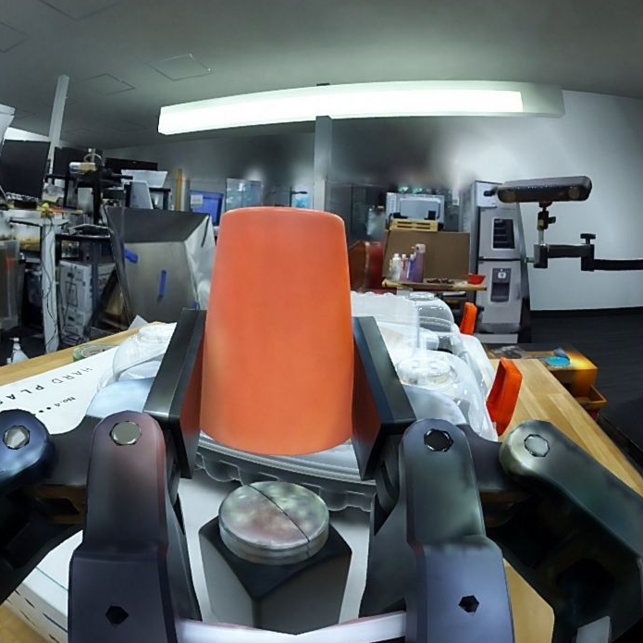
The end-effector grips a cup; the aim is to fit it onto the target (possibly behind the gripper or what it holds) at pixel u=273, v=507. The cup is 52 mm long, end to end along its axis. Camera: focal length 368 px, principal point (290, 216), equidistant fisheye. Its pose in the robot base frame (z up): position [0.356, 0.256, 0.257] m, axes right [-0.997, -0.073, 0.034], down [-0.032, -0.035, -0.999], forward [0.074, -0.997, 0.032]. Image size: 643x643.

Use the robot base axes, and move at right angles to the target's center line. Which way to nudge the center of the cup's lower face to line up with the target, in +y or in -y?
+y

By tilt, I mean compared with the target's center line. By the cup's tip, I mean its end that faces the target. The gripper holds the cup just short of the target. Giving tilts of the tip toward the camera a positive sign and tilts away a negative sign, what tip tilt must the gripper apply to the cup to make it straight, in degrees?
-6°

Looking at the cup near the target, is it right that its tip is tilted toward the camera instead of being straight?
Yes

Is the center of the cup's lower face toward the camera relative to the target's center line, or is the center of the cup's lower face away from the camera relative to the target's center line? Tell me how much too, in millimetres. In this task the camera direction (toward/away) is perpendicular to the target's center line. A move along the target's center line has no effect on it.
Away, 3.9 mm

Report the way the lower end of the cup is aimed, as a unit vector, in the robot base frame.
[-0.01, 0.11, -0.99]

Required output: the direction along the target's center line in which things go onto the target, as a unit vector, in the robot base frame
[0.00, 0.00, -1.00]

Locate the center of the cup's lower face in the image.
(275, 421)

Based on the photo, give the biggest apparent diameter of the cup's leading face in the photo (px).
161 px

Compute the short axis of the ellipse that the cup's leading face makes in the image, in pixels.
63 px

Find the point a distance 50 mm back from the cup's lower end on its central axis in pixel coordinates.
(281, 225)

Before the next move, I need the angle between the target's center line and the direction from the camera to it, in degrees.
47°

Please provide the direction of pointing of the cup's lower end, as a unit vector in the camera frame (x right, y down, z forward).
[-0.03, 0.99, -0.14]

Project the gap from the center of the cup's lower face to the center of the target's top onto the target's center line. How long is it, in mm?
27.6 mm

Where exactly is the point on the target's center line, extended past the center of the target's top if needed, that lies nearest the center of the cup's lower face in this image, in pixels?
(275, 428)

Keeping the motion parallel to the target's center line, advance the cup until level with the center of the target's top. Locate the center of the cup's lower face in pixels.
(274, 498)
